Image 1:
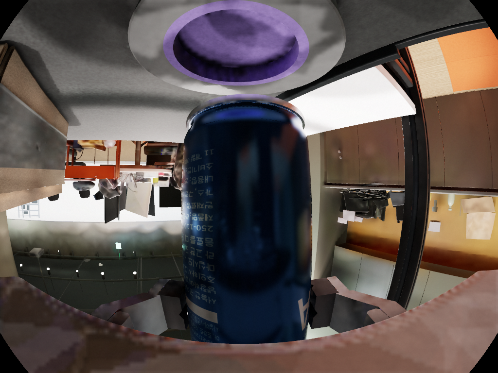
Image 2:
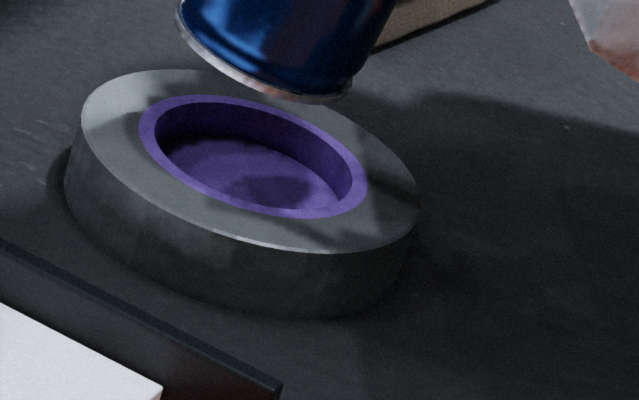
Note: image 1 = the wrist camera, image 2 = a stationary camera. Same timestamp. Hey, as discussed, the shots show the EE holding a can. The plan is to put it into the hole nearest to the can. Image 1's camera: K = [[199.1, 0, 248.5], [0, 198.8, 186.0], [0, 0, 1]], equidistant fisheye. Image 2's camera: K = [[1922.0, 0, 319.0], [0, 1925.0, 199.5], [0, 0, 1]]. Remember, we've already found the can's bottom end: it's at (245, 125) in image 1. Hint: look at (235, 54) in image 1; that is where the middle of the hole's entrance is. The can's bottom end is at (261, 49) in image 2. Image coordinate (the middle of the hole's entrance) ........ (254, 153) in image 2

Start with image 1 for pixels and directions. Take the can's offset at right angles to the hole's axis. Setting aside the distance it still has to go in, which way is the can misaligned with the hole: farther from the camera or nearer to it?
Farther
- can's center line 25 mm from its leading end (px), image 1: (246, 180)
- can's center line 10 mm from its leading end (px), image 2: (276, 18)
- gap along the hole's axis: 33.4 mm
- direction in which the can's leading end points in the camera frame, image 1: [-0.01, -0.99, 0.12]
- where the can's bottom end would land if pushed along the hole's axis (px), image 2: (228, 156)
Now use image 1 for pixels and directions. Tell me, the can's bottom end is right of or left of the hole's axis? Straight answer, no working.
right
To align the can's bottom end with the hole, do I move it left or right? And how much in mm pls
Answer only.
5.5 mm left
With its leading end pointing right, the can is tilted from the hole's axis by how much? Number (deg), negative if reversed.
-1
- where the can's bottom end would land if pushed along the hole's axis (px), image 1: (246, 62)
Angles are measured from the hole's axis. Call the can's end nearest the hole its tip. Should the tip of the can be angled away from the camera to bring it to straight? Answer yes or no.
no
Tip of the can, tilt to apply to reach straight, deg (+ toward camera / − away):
8°
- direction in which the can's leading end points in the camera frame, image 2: [-0.42, 0.79, 0.44]
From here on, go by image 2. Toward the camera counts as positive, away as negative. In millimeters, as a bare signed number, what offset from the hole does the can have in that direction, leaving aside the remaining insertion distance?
6.5
